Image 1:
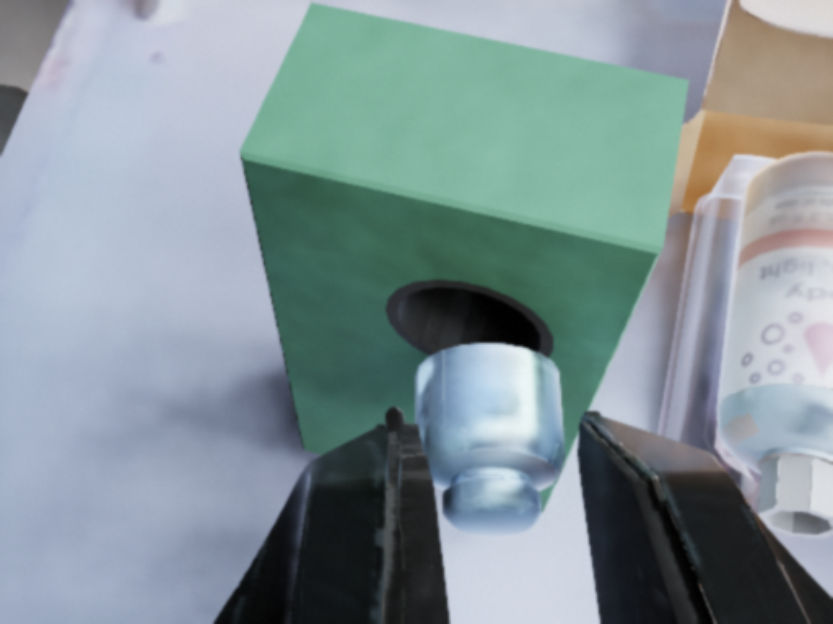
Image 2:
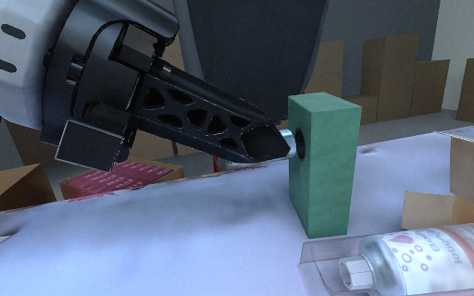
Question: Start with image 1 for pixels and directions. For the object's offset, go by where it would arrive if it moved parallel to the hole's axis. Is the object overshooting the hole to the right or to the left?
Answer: right

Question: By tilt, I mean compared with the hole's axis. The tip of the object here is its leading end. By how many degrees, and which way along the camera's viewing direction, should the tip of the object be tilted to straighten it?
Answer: 2° toward the camera

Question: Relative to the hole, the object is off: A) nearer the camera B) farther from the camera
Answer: A

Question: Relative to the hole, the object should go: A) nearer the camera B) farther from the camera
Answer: B

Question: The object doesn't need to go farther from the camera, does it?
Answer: Yes, it does.

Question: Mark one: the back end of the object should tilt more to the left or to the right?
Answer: left

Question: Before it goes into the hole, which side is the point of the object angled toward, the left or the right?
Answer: It's angled toward the left.

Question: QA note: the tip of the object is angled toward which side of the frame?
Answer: Left
